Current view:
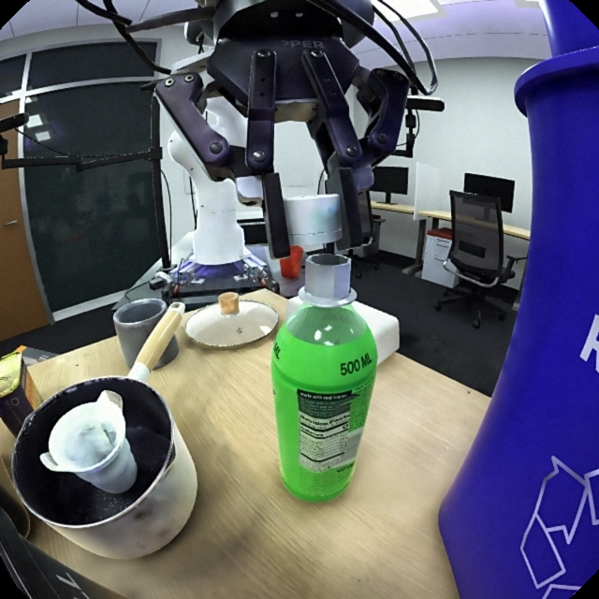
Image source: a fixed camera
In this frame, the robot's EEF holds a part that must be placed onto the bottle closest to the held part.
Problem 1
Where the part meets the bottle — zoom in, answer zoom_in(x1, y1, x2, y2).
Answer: zoom_in(230, 140, 400, 310)
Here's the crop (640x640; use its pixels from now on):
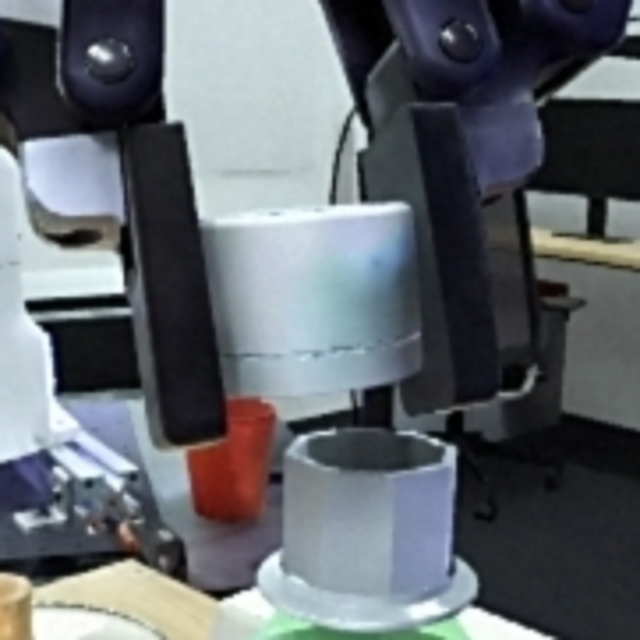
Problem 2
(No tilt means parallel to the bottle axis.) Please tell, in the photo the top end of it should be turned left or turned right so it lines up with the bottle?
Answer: right
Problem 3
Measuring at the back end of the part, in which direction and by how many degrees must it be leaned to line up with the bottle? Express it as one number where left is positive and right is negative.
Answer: -5°
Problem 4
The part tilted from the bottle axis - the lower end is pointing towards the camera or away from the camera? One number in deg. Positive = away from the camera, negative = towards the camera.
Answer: -1
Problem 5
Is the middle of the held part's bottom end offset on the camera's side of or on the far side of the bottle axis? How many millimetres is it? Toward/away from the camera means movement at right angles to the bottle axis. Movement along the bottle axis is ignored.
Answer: 8 mm to the camera's side
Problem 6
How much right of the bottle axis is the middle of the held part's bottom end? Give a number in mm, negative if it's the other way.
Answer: -9
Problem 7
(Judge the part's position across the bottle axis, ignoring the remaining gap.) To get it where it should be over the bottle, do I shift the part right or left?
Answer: right
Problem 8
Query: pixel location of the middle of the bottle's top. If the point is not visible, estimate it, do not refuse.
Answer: [372, 449]
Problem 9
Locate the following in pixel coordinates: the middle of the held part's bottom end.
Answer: [306, 373]
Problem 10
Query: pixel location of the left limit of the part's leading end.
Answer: [190, 382]
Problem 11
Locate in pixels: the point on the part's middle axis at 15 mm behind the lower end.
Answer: [296, 256]
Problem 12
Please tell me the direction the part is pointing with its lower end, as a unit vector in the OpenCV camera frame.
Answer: [0.09, 0.92, 0.38]
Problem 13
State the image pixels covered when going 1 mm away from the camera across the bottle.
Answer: 2.0
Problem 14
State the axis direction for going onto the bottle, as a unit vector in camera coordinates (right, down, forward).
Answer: [0.00, 0.91, 0.41]
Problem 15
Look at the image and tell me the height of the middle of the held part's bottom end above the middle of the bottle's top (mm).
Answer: 12
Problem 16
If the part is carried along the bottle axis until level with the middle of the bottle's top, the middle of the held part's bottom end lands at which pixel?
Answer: [305, 465]
